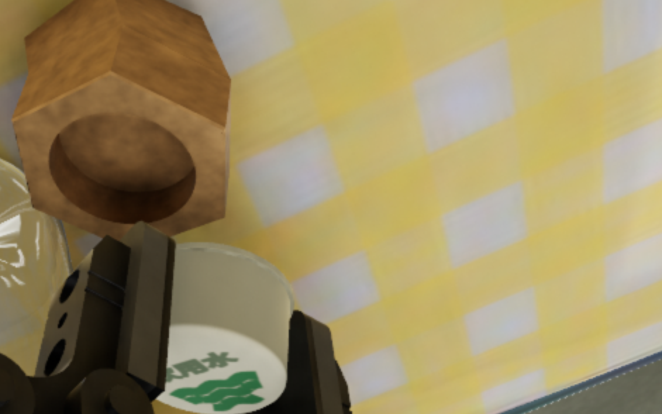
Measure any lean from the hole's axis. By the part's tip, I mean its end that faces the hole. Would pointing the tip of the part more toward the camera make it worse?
Yes

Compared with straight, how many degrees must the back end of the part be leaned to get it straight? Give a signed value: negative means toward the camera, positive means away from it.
-4°

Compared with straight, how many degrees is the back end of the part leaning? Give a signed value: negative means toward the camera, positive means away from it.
+4°

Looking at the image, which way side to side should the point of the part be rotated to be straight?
Left

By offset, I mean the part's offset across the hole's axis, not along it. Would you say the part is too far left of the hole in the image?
No
